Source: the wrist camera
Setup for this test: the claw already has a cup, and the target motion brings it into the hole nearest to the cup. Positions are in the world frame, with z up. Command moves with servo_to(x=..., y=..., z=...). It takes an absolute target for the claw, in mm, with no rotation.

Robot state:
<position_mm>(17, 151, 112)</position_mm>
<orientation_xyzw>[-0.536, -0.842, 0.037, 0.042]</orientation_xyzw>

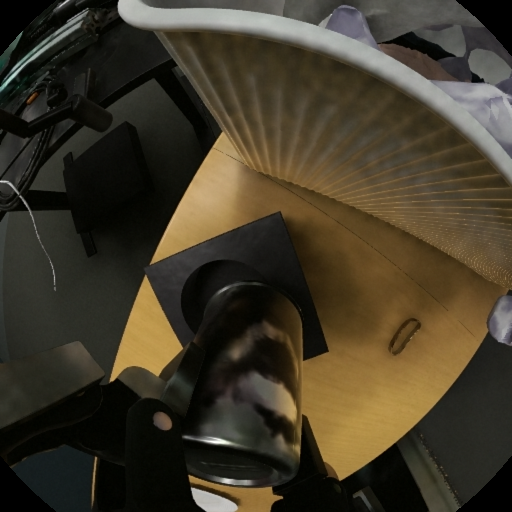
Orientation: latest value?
[-0.536, -0.842, 0.037, 0.042]
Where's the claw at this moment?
(17, 151, 112)
